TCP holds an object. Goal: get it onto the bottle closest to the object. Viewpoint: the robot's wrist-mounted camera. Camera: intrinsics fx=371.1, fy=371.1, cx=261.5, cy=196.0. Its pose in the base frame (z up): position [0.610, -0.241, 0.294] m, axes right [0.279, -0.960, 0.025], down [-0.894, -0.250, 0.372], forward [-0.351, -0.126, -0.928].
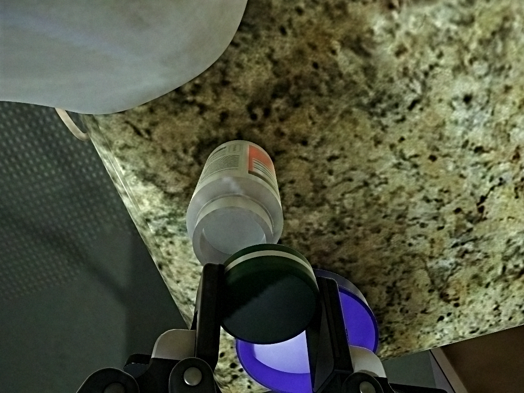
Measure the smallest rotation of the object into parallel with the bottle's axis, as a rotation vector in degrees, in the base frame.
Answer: [-5, 5, 0]
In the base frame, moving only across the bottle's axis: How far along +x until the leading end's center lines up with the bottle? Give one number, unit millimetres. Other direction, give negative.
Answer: -0.8
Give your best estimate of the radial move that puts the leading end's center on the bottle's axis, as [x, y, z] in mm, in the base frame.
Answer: [-0.8, 14.4, 0.0]
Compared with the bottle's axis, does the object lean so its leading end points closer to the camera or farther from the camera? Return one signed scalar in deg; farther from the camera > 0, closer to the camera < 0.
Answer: -5.9
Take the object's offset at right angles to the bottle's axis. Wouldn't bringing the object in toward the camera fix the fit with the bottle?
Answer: Yes
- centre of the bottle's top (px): [232, 243]
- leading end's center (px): [265, 283]
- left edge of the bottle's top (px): [192, 242]
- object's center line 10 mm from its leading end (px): [267, 301]
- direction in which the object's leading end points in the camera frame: [-0.08, -0.47, 0.88]
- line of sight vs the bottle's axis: 29.2°
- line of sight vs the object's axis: 41.4°
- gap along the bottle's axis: 27.5 mm
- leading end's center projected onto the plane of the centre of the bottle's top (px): [263, 249]
